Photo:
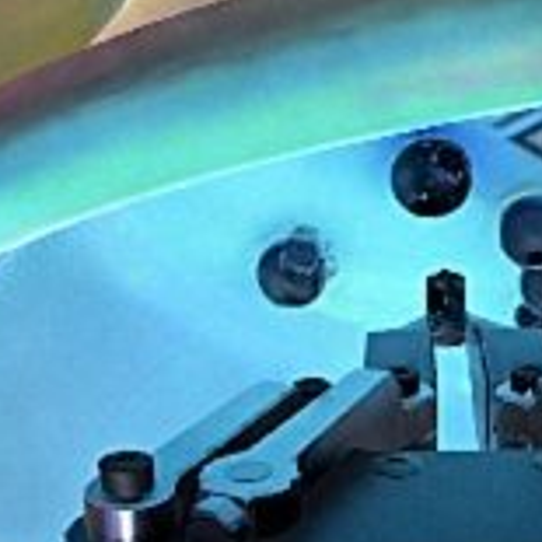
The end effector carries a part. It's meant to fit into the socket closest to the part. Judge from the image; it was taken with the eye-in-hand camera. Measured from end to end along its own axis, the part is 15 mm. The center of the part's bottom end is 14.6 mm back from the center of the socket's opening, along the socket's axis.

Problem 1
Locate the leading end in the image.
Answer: (445, 271)

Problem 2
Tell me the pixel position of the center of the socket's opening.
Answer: (432, 205)

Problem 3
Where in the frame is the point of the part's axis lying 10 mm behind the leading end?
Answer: (446, 315)

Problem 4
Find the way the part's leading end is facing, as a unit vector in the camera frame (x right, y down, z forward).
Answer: [0.01, -0.81, 0.59]

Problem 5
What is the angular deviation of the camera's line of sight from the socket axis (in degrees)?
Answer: 60

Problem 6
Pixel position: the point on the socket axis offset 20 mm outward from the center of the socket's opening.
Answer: (435, 289)

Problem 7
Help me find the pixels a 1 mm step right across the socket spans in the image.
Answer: 4.7

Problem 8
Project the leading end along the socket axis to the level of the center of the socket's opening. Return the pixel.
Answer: (442, 210)

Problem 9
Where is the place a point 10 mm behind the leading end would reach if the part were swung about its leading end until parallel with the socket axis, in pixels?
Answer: (446, 315)

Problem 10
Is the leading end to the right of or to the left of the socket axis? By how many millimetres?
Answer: 2.0 mm right

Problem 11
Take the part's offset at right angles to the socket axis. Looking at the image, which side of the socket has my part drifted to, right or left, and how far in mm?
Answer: Right, 2.0 mm

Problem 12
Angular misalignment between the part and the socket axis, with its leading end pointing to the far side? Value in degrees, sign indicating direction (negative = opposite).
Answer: 0

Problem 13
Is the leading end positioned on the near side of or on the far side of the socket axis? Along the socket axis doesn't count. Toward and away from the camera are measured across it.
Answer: Far side

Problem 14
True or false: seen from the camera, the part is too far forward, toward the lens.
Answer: False
